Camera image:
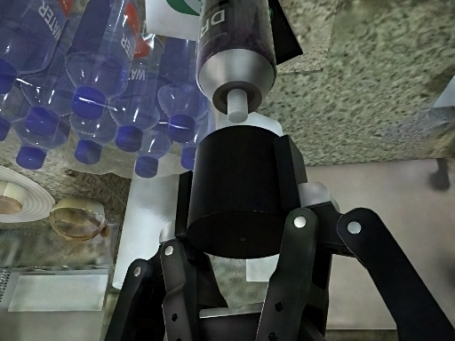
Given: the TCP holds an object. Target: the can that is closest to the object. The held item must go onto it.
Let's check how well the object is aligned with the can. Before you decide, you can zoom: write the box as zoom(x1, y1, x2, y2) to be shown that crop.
zoom(170, 90, 350, 270)
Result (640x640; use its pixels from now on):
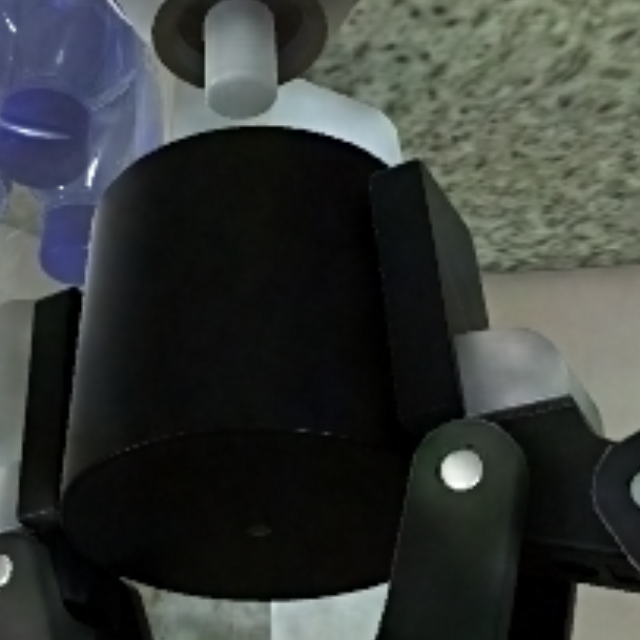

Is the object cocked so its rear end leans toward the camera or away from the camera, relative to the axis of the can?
Toward

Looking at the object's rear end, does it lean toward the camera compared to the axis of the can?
Yes

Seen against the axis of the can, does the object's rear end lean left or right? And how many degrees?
Left, 1°

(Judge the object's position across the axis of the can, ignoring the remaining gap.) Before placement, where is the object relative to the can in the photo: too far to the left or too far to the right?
It's too far to the right.

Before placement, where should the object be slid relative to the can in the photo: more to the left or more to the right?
It should be slid more to the left.

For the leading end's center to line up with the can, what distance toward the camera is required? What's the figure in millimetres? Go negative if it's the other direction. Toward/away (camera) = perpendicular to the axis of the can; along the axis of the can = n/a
4.7

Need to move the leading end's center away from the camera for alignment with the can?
No

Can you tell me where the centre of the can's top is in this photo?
[241, 99]

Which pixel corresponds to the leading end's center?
[257, 245]

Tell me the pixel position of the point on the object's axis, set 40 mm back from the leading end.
[258, 478]

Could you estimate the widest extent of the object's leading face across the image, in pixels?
333 px

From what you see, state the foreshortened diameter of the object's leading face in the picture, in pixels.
212 px

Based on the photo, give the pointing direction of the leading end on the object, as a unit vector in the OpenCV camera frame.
[0.02, -0.80, 0.60]

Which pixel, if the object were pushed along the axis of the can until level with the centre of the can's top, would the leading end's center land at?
[252, 117]
